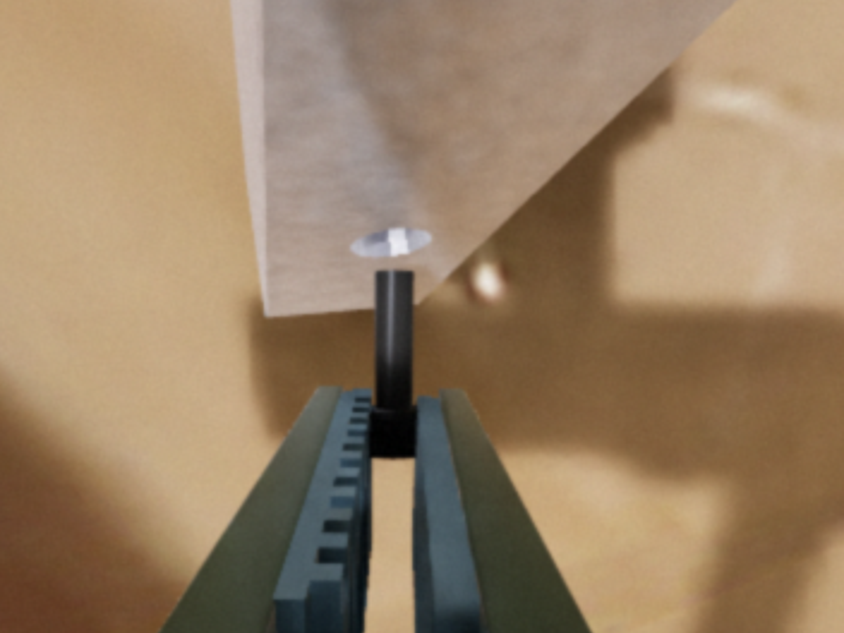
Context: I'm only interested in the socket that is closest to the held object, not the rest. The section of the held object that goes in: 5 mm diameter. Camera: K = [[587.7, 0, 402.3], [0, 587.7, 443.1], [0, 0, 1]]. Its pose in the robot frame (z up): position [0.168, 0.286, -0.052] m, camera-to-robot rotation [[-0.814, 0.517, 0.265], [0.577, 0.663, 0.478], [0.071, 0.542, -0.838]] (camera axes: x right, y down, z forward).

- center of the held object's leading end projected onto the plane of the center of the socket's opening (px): (391, 250)
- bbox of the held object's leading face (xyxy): [374, 269, 413, 274]
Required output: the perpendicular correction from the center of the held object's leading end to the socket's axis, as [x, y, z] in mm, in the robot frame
[-0.7, -1.2, 2.2]
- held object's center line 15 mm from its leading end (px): (394, 392)
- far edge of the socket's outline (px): (392, 255)
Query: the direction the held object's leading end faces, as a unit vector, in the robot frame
[-0.56, -0.73, -0.40]
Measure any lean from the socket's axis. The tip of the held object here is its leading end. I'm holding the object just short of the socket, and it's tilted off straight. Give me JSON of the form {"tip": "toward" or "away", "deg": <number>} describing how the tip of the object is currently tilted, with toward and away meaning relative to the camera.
{"tip": "toward", "deg": 8}
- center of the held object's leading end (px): (394, 272)
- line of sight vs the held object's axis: 83 degrees
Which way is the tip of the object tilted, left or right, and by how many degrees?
Right, 8 degrees
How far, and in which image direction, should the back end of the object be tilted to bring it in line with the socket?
8° to the right
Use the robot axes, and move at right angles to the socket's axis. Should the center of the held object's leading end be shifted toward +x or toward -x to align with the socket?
-x
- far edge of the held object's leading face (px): (395, 274)
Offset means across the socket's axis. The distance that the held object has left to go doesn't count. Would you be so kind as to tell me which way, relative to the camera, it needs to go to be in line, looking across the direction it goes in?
Toward the camera
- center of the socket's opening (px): (390, 243)
